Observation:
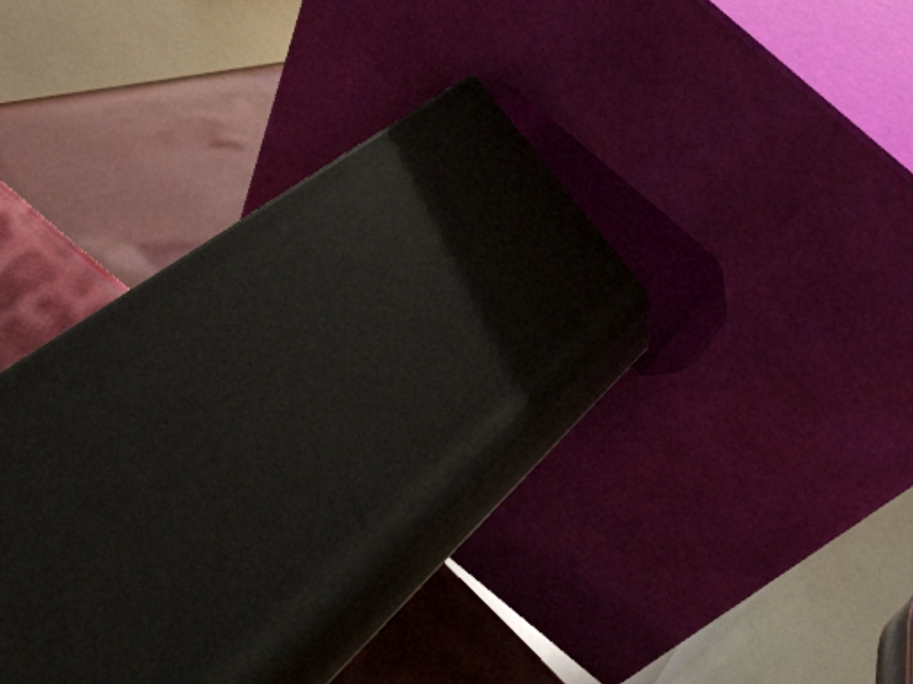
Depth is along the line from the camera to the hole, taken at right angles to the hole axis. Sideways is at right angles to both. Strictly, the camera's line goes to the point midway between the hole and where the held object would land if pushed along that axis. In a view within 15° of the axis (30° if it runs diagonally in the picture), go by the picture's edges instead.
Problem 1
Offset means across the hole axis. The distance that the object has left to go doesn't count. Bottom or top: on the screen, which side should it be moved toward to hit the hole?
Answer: bottom

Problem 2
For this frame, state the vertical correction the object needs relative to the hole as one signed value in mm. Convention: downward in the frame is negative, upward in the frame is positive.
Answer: -5.5 mm

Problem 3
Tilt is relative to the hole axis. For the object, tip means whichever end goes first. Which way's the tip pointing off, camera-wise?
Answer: Toward the camera.

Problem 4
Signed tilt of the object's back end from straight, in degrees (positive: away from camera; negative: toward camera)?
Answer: +13°

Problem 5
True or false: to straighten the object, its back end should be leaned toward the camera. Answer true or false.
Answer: true

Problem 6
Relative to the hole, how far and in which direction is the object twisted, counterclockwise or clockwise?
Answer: It's twisted 15° clockwise.

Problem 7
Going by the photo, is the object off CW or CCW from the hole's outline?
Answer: It's off 15° CW.

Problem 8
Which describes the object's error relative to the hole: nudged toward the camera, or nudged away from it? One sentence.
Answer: It's nudged away from the camera.

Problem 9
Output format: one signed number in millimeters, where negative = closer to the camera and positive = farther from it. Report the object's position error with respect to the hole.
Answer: 1.9
